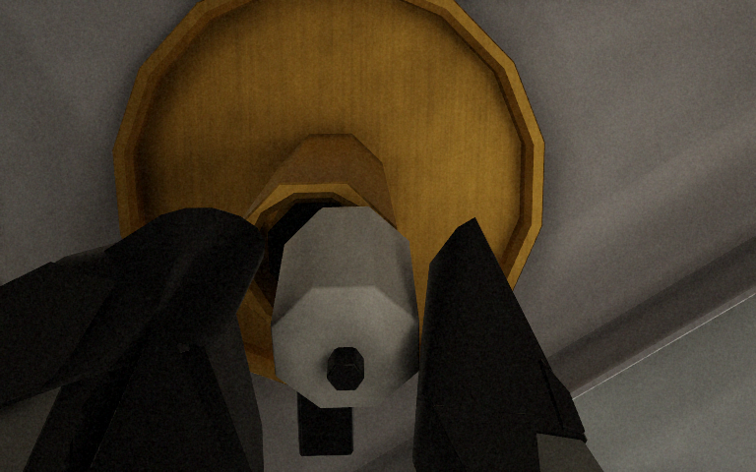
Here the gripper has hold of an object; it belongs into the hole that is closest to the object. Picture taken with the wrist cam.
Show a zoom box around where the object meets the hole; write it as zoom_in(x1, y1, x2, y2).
zoom_in(180, 80, 550, 450)
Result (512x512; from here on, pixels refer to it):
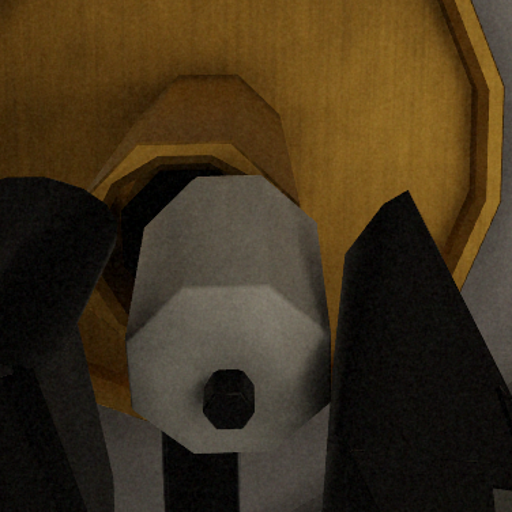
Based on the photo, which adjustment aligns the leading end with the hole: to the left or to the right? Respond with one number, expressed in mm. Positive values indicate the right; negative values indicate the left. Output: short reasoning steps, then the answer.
Leading end at (232, 240), hole at (188, 252)
Gap along the axis ≈ 5.3 mm
Pushed straight in, it lands at (232, 228)
Its miss has a component of 45.2 px to the right
Scale that way ≈ 9.83 px/mm
Offset = 45.2 / 9.83 = 4.6 mm
Answer: -4.6
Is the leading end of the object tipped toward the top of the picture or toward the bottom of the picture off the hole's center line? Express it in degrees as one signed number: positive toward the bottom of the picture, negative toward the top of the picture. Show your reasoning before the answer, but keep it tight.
Leading end at (232, 240)
20 mm back along its center line: (229, 359)
If it were straight, that would be at (228, 303)
The difference has a component of 58.4 px toward the bottom of the picture
At about 11.91 px/mm, that's 58.4 / 11.91 = 4.9 mm
Its back end leans asin(4.9 / 20) = 14° that way, so its leading end points toward the top of the picture
Answer: -14
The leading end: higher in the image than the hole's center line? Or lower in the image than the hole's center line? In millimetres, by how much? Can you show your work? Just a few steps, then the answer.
Leading end at (232, 240), hole at (188, 252)
Gap along the axis ≈ 5.3 mm
Pushed straight in, it lands at (232, 228)
Its miss has a component of 24.4 px toward the top of the picture
Scale that way ≈ 9.5 px/mm
Offset = 24.4 / 9.5 = 2.6 mm
Answer: 2.6 mm higher
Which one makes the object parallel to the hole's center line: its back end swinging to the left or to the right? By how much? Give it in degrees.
0°
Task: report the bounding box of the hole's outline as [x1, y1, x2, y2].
[93, 161, 281, 341]
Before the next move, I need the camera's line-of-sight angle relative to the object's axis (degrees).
28
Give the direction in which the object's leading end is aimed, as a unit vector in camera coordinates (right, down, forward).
[-0.02, -0.46, 0.89]
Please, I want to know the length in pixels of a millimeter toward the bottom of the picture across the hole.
9.5
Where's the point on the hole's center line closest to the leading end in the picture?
(185, 266)
